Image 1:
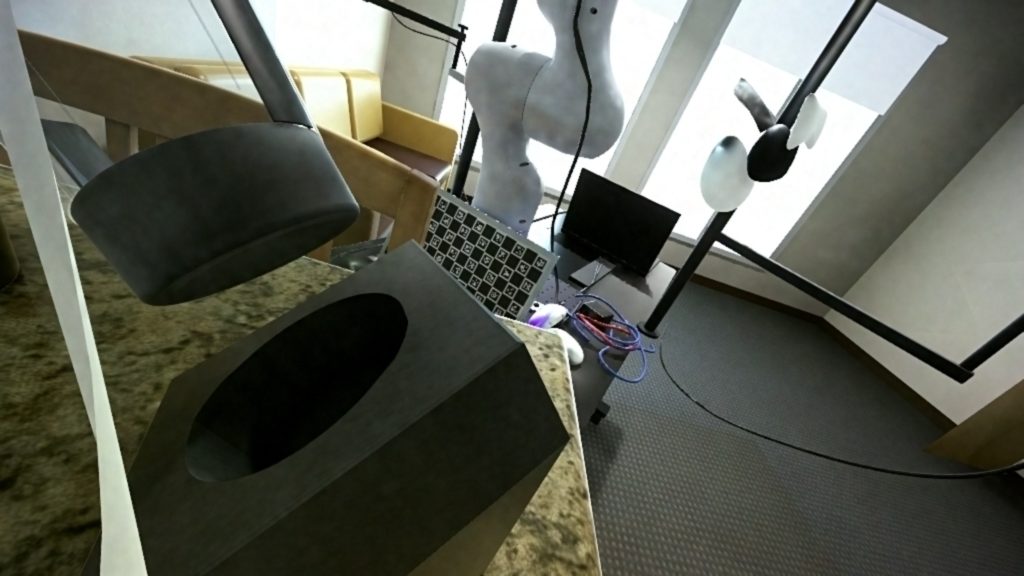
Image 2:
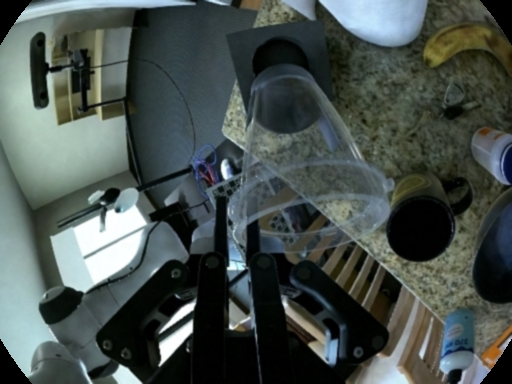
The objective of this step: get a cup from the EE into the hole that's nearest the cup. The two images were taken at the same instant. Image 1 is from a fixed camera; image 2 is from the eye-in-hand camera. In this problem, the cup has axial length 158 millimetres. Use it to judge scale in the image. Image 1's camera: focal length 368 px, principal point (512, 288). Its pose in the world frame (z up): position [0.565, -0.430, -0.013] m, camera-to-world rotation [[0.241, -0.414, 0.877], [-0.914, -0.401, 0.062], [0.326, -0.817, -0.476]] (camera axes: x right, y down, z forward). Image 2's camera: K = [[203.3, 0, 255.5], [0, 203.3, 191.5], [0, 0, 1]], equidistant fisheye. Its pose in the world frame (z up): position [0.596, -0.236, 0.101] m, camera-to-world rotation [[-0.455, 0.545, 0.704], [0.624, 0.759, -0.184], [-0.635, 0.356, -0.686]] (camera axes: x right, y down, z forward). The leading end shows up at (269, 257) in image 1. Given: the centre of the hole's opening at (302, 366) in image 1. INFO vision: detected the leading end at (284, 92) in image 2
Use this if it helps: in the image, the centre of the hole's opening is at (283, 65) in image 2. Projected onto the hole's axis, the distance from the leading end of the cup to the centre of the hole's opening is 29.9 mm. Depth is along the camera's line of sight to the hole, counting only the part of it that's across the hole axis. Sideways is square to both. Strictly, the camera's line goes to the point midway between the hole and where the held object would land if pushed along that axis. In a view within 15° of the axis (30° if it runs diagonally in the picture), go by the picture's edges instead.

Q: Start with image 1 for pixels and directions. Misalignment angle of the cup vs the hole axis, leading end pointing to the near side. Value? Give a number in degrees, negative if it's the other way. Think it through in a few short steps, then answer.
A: If it were straight, the cup would be seen about 78° from end-on
It's seen about 100° from end-on
Its rear end leans 100 - 78 = 22° to the far side, so its leading end points to the near side
Final answer: 22

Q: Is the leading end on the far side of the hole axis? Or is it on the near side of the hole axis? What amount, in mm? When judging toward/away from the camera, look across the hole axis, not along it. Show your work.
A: Leading end at (269, 257), hole at (302, 366)
Gap along the axis ≈ 29.9 mm
Pushed straight in, it lands at (321, 316)
Its miss has a component of 28.4 px to the far side
Scale that way ≈ 1.12 px/mm
Offset = 28.4 / 1.12 = 25.4 mm
Final answer: far side, 25.4 mm

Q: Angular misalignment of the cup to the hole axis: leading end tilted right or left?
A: left

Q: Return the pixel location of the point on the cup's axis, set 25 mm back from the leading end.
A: (227, 194)

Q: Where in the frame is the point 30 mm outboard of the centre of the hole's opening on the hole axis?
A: (235, 301)

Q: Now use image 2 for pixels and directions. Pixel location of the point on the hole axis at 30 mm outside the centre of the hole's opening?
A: (287, 66)

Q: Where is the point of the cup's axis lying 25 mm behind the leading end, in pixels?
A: (287, 104)

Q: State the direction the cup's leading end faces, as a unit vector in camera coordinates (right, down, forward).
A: [-0.03, -0.86, 0.52]

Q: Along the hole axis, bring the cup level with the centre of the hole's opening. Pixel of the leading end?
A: (281, 89)

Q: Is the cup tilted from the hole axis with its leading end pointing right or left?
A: left

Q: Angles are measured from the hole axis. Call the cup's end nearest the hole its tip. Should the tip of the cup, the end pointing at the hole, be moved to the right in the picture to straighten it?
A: Yes
